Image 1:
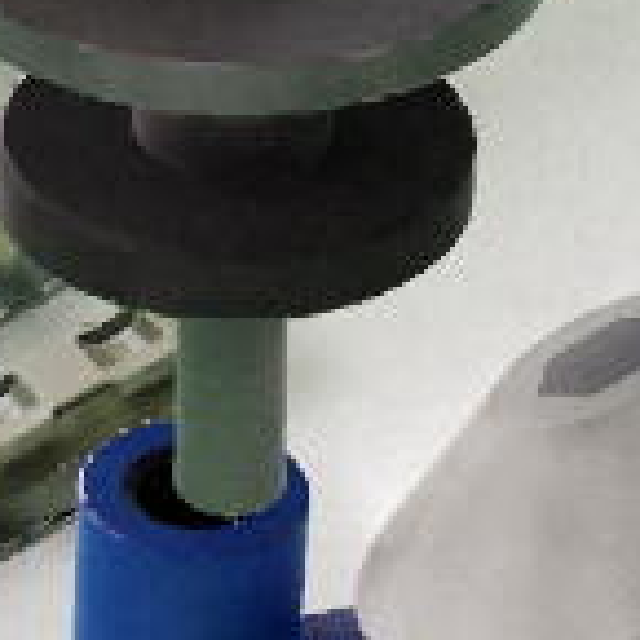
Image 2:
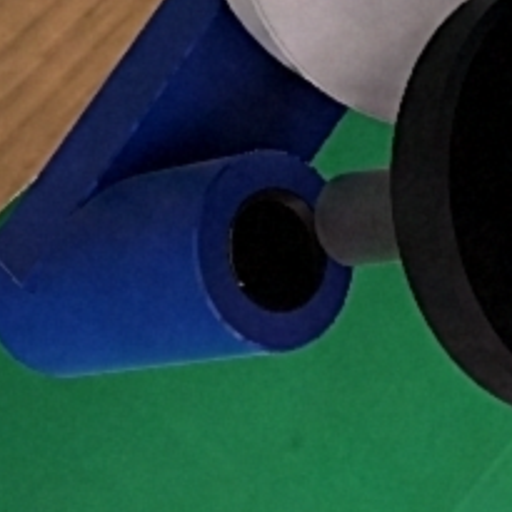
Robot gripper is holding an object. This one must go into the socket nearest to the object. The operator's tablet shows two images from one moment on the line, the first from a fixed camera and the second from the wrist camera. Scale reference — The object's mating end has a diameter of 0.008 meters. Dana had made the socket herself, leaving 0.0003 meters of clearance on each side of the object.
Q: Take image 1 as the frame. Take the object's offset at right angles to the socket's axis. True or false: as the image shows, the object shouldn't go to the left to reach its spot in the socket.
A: False
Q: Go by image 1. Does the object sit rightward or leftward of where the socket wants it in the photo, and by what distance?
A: Rightward, 2.5 mm
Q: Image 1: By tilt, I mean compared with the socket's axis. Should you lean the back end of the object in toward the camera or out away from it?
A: toward
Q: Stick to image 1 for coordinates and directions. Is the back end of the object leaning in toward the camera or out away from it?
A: away
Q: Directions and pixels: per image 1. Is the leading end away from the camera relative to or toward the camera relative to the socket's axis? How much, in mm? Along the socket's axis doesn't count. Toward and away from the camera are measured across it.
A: Toward, 4.7 mm
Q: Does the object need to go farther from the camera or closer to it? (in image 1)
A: Farther from the camera, by 4.7 mm.
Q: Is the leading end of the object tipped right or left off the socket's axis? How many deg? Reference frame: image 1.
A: Right, 1°
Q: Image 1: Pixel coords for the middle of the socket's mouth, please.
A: x=195, y=488
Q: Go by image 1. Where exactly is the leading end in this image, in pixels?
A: x=229, y=492
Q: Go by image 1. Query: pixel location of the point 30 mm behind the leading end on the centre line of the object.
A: x=233, y=138
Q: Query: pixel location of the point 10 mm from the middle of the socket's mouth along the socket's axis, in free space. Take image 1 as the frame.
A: x=198, y=376
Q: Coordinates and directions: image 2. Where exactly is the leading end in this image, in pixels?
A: x=346, y=220
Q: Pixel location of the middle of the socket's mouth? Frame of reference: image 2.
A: x=277, y=249
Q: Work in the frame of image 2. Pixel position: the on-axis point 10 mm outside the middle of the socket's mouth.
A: x=358, y=239
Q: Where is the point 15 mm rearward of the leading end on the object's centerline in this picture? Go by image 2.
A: x=467, y=205
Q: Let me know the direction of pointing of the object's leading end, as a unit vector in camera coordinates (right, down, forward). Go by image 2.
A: [-0.77, 0.11, 0.62]
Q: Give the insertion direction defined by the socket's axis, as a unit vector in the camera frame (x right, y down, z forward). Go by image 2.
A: [-0.79, 0.12, 0.60]
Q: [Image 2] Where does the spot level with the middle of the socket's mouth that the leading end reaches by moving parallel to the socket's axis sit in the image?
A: x=322, y=223
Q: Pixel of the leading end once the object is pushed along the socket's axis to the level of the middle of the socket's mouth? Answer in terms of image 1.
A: x=228, y=527
